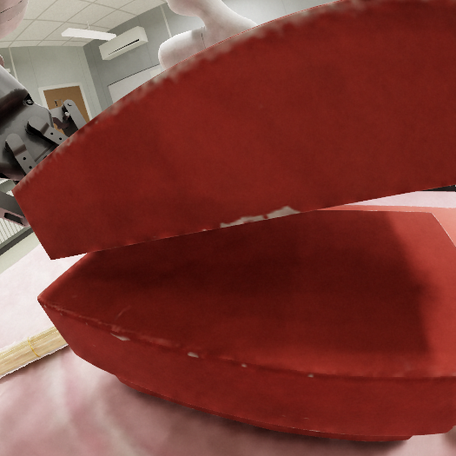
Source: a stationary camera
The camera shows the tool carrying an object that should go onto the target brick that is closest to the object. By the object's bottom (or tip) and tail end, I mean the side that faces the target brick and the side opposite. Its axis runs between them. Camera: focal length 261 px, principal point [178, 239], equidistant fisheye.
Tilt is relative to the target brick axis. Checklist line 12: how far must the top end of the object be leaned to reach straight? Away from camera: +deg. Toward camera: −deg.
-3°
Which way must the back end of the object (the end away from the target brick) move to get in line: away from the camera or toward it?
Toward it
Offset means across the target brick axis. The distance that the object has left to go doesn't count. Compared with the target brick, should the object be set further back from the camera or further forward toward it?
Further forward
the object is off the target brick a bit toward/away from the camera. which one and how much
away, 20 mm
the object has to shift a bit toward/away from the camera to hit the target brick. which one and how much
toward, 20 mm
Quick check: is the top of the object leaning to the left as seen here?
Yes.
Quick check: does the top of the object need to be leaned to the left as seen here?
No.
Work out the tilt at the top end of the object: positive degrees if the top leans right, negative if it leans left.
-10°
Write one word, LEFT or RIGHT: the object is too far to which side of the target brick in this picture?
RIGHT
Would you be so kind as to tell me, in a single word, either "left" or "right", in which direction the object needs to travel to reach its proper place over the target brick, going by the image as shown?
left
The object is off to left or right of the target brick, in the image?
Right
